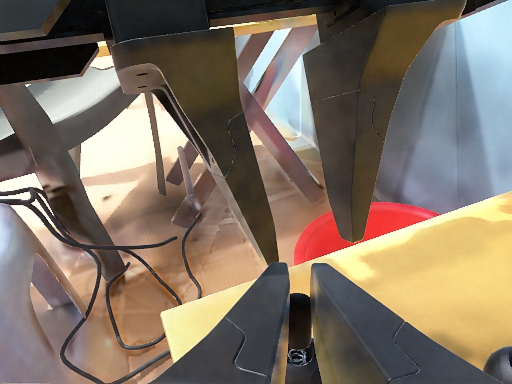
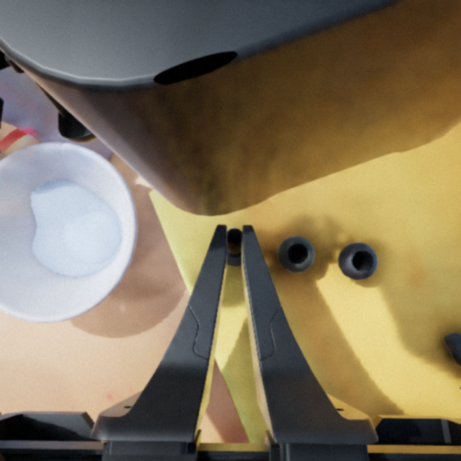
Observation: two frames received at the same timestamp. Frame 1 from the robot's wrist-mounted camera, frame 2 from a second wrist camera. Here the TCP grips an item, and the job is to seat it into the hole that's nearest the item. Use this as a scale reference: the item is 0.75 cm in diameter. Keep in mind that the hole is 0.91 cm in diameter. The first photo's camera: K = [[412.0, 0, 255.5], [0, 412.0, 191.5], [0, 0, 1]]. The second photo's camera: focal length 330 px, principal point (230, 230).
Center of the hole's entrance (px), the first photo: (297, 350)
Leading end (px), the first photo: (296, 342)
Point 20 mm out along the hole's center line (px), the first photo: (295, 298)
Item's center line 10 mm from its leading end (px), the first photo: (297, 308)
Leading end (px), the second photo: (234, 247)
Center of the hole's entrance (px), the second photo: (234, 247)
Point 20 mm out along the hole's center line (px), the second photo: (231, 245)
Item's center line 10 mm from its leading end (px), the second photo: (234, 238)
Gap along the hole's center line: 3 mm
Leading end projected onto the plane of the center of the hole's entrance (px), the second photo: (234, 247)
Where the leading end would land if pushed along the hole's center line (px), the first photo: (296, 349)
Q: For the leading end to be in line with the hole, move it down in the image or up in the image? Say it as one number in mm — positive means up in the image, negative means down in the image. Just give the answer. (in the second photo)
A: 0
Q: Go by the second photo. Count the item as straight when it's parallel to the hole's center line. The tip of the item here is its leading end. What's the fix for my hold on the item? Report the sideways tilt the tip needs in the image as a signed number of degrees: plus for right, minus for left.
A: 4°
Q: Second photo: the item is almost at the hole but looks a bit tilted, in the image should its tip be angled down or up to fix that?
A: its tip should be angled up.
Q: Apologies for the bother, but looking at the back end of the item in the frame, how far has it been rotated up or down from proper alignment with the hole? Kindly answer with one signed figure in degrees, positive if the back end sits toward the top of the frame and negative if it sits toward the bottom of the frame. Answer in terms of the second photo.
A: +20°
